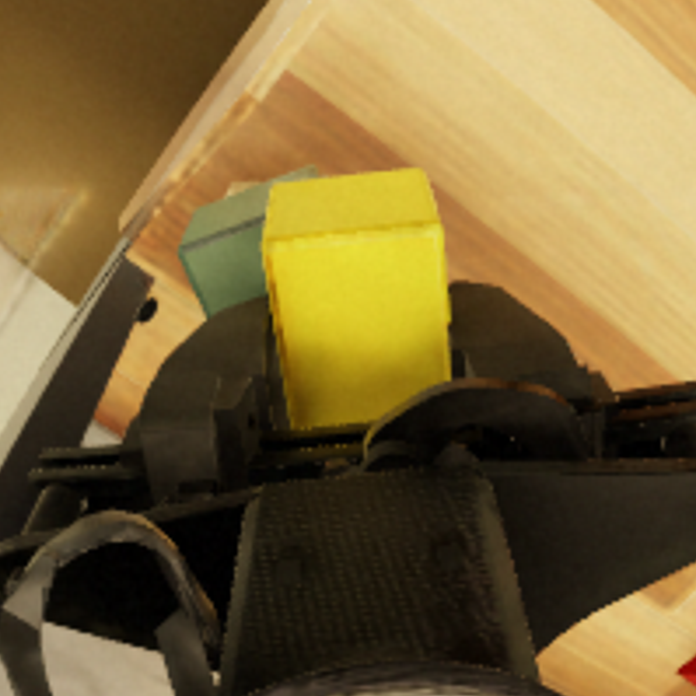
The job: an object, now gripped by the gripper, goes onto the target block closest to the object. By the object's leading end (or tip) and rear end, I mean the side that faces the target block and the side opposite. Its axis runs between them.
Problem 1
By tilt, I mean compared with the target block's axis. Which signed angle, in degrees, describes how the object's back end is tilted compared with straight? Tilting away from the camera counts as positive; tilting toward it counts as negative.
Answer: +4°
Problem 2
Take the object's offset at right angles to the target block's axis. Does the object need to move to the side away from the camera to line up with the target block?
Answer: No
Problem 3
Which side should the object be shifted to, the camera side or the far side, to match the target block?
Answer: The camera side, 5 mm.
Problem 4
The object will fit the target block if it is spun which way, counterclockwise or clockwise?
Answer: counterclockwise
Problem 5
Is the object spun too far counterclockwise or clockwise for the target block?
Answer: Clockwise
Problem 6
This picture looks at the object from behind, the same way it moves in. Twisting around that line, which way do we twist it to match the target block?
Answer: Counterclockwise.
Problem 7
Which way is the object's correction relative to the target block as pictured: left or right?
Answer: Left
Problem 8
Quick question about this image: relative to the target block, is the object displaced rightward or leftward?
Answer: It's displaced rightward.
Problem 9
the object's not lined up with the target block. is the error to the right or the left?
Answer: to the right
